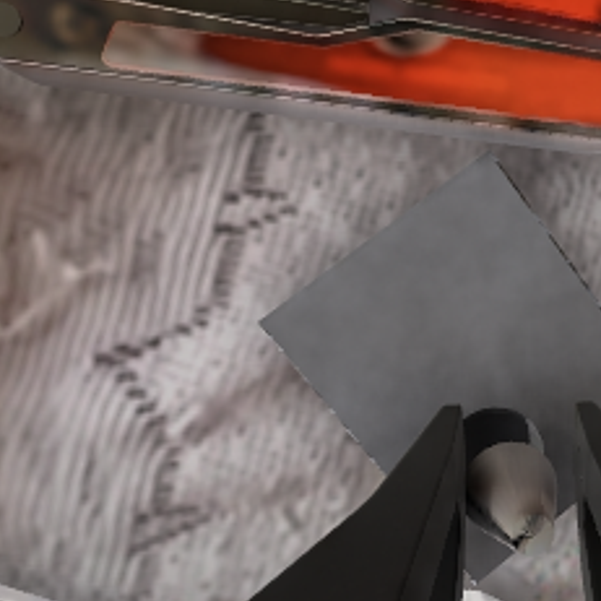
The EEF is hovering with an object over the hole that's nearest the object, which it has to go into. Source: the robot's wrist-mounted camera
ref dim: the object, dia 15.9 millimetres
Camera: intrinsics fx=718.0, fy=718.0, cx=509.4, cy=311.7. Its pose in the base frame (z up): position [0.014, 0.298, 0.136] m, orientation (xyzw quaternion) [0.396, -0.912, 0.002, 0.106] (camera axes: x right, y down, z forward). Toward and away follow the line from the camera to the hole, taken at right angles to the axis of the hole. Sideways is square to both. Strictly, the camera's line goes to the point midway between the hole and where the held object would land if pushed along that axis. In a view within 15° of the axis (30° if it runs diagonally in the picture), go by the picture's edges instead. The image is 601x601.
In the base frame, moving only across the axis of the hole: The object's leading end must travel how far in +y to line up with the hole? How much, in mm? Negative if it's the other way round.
-1.3
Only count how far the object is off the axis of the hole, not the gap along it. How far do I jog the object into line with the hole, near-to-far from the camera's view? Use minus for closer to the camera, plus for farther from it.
-3.1 mm
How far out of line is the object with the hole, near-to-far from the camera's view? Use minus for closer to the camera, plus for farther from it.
+3.1 mm
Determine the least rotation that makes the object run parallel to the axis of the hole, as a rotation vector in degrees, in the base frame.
[1, 1, 0]
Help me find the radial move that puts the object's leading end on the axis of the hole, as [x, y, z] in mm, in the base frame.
[2.8, -1.3, 0.0]
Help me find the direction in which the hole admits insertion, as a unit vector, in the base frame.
[0.00, 0.00, -1.00]
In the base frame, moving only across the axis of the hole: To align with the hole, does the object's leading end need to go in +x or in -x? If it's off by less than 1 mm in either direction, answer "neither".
+x
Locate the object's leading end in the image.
(509, 489)
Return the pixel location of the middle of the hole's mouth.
(494, 457)
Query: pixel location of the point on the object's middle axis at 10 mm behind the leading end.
(522, 513)
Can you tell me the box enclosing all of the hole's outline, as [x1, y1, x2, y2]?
[443, 407, 544, 507]
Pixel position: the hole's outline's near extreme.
(468, 415)
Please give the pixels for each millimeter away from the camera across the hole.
5.5
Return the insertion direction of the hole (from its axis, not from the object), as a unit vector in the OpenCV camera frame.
[-0.19, -0.08, 0.98]
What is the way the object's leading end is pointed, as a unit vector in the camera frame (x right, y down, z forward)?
[-0.19, -0.11, 0.97]
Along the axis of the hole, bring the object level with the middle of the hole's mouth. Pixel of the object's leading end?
(500, 473)
